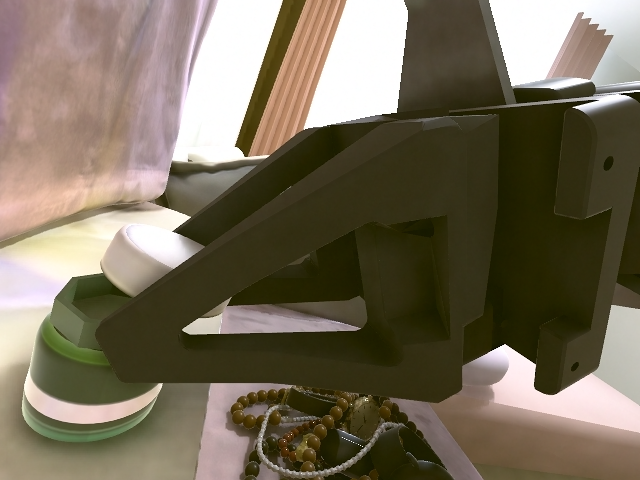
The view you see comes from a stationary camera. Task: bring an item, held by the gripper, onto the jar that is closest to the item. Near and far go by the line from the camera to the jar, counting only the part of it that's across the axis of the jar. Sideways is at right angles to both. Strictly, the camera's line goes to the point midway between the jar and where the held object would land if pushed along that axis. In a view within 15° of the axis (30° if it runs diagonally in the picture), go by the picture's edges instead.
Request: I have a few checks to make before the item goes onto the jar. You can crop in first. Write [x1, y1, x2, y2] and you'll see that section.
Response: [40, 160, 330, 450]
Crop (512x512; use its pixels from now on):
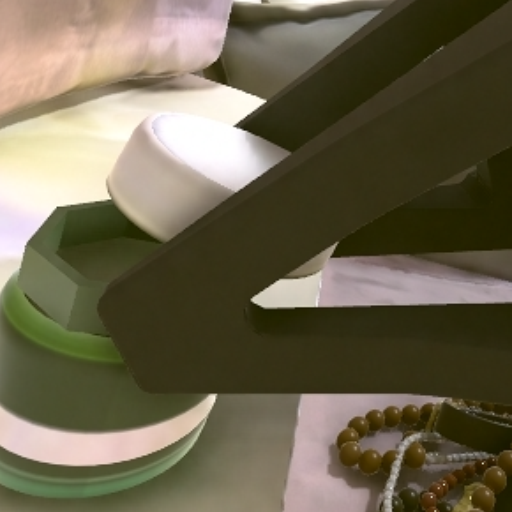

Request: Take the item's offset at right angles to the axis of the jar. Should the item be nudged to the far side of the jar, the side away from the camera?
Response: No

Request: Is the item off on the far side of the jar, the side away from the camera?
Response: Yes

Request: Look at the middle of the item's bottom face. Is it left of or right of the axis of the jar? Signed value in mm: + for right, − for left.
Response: 8.4

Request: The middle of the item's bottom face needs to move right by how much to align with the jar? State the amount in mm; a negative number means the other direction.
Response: -8.4

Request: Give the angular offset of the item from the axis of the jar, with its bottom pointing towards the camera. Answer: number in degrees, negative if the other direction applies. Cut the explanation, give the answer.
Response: 2

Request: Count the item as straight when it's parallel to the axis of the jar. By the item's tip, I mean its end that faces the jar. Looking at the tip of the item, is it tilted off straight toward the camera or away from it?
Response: Toward

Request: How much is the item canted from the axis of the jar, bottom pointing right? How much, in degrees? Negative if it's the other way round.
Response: -10

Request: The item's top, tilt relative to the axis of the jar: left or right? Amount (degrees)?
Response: 10° right
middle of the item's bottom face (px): (226, 218)
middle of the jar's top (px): (151, 241)
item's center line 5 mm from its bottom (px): (242, 189)
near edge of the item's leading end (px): (218, 271)
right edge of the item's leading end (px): (326, 253)
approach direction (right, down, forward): [-0.37, 0.91, 0.19]
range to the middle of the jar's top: 9.1 cm
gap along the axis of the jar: 3.7 mm
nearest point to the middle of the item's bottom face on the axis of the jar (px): (158, 217)
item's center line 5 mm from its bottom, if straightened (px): (236, 188)
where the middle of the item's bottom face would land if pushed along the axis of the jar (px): (219, 240)
